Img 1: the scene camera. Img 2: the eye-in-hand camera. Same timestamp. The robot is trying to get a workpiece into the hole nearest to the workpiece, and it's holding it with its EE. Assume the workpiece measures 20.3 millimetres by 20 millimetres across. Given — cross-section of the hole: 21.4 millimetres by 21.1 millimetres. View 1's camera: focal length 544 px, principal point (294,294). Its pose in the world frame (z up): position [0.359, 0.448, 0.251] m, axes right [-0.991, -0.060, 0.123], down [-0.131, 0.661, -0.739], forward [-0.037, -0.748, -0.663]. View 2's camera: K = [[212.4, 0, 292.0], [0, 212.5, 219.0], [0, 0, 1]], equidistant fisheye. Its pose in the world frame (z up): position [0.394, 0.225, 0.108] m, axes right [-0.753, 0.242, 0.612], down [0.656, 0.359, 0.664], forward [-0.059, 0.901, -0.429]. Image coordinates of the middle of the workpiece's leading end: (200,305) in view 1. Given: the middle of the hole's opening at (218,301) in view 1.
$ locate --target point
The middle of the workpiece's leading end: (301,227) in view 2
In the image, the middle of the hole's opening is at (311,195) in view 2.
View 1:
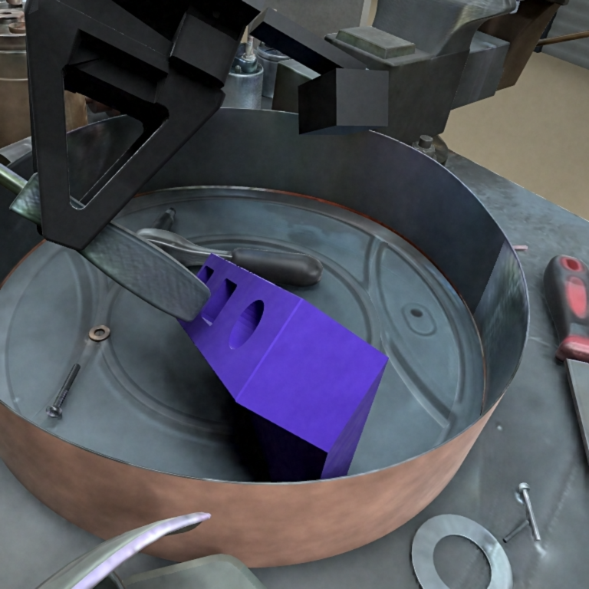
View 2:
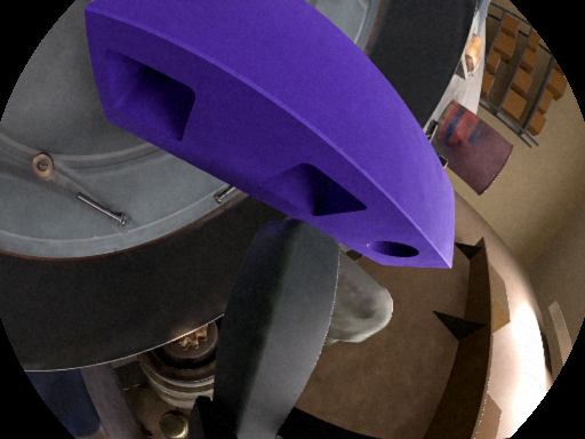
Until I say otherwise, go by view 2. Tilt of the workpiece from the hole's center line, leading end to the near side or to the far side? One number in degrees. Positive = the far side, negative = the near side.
+1.3

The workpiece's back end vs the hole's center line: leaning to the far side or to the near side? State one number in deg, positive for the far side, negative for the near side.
-1.3

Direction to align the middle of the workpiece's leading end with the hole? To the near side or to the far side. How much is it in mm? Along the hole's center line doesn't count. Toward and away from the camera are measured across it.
Near side, 6.9 mm

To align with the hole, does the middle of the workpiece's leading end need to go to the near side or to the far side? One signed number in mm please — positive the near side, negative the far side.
+6.9

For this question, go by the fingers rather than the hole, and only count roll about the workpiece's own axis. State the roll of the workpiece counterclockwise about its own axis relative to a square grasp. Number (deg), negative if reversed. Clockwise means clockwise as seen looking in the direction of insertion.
-3.0

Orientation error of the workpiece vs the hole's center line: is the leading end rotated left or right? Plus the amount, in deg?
Left, 0.8°
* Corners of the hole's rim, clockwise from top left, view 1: (225,277), (237,285), (210,326), (200,315)
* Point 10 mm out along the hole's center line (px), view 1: (199,289)
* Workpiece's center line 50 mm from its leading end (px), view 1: (98,238)
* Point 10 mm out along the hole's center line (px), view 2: (300,233)
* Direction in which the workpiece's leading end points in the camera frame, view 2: [0.27, -0.91, 0.31]
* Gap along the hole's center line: 6.8 mm
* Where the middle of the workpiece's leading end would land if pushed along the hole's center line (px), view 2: (308,205)
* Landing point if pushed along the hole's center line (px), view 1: (213,313)

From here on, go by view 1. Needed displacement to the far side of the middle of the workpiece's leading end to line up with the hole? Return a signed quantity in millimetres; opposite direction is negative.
+3.6

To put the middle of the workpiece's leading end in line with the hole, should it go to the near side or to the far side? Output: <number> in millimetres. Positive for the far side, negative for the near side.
+3.6

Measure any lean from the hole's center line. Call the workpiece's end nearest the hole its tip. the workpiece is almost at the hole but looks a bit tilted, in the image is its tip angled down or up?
its tip is angled down.

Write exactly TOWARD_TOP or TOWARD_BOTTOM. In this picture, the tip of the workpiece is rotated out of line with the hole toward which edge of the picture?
TOWARD_BOTTOM
